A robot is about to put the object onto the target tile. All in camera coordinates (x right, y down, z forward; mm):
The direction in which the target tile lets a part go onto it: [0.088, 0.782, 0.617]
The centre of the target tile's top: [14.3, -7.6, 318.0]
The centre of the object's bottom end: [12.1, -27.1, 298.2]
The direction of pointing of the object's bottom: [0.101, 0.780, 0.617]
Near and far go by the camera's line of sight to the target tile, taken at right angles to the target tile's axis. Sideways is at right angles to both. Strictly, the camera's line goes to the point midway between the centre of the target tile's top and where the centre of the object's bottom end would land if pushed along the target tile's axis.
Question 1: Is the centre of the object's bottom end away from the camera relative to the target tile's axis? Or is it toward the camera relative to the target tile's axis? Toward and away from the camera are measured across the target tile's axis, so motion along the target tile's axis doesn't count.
toward
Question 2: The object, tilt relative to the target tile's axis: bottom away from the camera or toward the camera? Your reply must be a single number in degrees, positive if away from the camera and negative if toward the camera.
0
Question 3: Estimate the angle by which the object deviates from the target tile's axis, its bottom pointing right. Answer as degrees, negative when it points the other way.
1
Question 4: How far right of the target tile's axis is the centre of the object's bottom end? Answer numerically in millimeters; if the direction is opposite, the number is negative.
0.2
